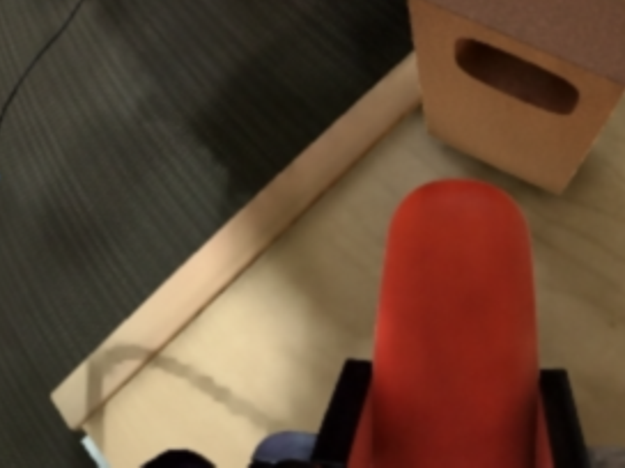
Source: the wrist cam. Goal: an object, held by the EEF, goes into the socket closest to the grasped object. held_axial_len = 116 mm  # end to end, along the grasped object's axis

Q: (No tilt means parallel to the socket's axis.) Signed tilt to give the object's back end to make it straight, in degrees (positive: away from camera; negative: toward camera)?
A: -8°
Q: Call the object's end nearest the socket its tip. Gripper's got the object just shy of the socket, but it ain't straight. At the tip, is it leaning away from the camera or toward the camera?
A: Toward
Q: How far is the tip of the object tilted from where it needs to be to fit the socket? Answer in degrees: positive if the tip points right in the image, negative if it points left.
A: -26°
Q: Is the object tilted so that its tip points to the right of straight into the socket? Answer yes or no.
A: no
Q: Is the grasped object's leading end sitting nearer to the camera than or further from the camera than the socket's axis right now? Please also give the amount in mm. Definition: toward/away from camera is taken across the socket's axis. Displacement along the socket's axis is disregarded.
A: Further, 4.6 mm
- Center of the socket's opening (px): (514, 77)
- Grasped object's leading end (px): (461, 180)
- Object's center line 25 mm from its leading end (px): (458, 281)
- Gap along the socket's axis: 29.8 mm
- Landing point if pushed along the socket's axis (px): (512, 85)
